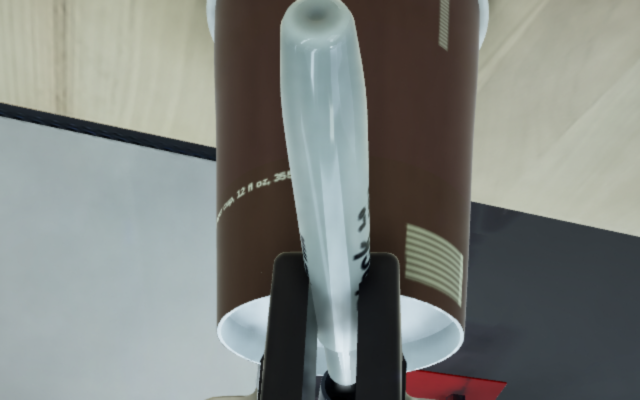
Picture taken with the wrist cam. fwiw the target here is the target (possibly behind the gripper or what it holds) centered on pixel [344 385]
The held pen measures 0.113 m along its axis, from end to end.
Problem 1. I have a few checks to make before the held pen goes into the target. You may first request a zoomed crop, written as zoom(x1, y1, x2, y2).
zoom(270, 280, 390, 400)
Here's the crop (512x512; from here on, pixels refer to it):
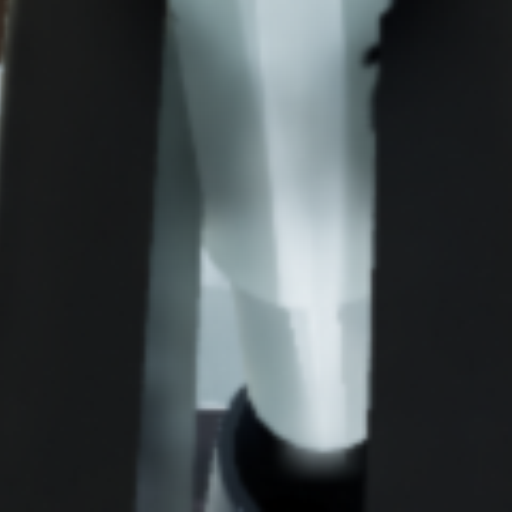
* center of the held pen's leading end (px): (324, 371)
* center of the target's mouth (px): (316, 448)
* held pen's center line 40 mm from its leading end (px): (300, 80)
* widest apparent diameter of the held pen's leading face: 161 px
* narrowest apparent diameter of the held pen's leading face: 154 px
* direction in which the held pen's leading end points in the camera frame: [0.06, 0.52, 0.85]
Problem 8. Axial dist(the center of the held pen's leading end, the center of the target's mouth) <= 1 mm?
no
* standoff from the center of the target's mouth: 19.8 mm
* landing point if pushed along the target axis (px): (302, 476)
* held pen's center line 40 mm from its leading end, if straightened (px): (386, 82)
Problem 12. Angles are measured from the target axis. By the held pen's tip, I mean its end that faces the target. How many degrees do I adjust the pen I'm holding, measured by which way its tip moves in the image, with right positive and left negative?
-5.4°
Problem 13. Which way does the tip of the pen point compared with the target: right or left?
Right
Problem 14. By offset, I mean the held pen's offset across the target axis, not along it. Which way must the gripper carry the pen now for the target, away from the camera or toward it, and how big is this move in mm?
Away from the camera, 1.9 mm.
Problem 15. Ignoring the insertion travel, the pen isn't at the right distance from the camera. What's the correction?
Move it farther from the camera.
